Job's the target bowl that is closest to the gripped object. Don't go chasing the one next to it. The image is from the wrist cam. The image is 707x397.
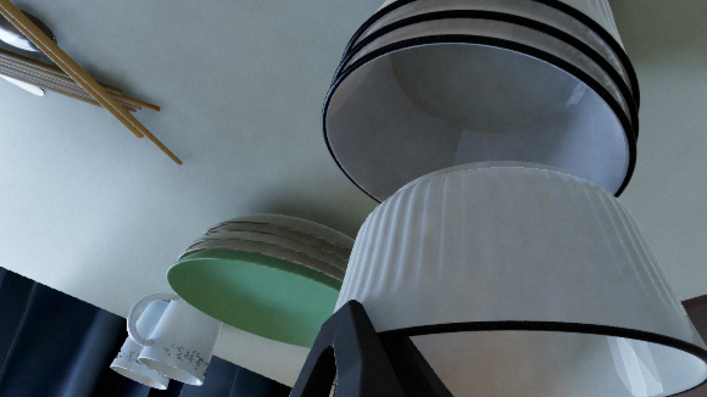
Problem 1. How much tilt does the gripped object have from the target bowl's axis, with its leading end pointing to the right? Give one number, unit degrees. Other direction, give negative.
-14

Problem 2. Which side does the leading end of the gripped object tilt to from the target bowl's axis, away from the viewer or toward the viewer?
Toward

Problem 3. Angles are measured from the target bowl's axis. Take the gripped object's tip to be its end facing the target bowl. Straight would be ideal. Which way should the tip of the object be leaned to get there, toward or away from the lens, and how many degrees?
Away from the lens, 5°

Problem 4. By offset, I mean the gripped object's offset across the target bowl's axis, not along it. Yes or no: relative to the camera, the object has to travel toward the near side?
Yes

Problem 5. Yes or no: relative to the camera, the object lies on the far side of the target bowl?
Yes
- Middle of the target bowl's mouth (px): (464, 157)
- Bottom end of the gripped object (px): (485, 214)
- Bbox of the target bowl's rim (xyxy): [328, 45, 624, 234]
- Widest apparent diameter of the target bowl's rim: 300 px
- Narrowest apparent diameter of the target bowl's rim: 184 px
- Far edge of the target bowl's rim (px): (450, 229)
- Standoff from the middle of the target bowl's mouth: 22.0 mm
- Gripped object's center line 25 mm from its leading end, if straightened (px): (473, 276)
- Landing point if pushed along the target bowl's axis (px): (495, 165)
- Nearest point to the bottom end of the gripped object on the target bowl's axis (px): (452, 204)
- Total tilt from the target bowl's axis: 15°
